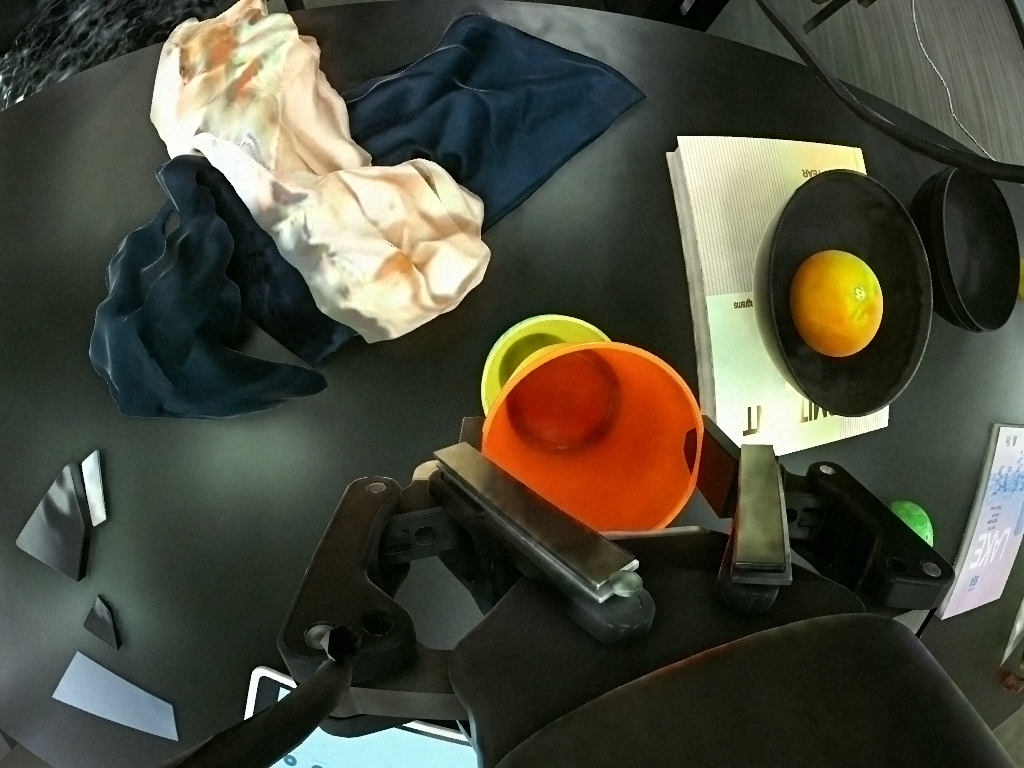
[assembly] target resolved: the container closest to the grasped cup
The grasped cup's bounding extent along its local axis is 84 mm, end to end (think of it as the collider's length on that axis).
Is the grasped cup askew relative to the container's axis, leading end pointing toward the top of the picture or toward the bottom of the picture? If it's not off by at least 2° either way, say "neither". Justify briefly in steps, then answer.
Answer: Leading end at x=563, y=399
50 mm back along its center line: x=579, y=429
If it were straight, that would be at x=582, y=418
The difference has a component of 10.3 px toward the bottom of the picture
At about 2.48 px/mm, that's 10.3 / 2.48 = 4.2 mm
Its rear end leans asin(4.2 / 50) = 5° that way, so its leading end points toward the top of the picture
So: up
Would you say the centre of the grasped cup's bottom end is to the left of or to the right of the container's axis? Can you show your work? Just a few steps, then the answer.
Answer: Leading end at x=563, y=399, container at x=556, y=391
Gap along the axis ≈ 9.4 mm
Pushed straight in, it lands at x=560, y=396
Its miss has a component of 4.0 px to the right
Scale that way ≈ 1.91 px/mm
Offset = 4.0 / 1.91 = 2.1 mm
So: right
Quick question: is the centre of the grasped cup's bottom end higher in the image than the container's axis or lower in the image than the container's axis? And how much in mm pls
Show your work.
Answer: Leading end at x=563, y=399, container at x=556, y=391
Gap along the axis ≈ 9.4 mm
Pushed straight in, it lands at x=560, y=396
Its miss has a component of 5.5 px toward the bottom of the picture
Scale that way ≈ 1.92 px/mm
Offset = 5.5 / 1.92 = 2.9 mm
So: 2.9 mm lower
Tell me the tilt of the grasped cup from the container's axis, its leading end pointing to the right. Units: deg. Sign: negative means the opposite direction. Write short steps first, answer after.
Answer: Leading end at x=563, y=399
50 mm back along its center line: x=579, y=429
If it were straight, that would be at x=582, y=418
The difference has a component of 2.2 px to the left
At about 2.48 px/mm, that's 2.2 / 2.48 = 0.9 mm
Its rear end leans asin(0.9 / 50) = 1° that way, so its leading end points to the right
So: 1
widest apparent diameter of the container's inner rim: 141 px
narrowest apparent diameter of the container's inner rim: 137 px
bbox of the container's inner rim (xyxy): [485, 320, 624, 459]
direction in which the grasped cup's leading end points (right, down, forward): [-0.03, -0.20, 0.98]
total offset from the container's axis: 3.5 mm
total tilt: 5°
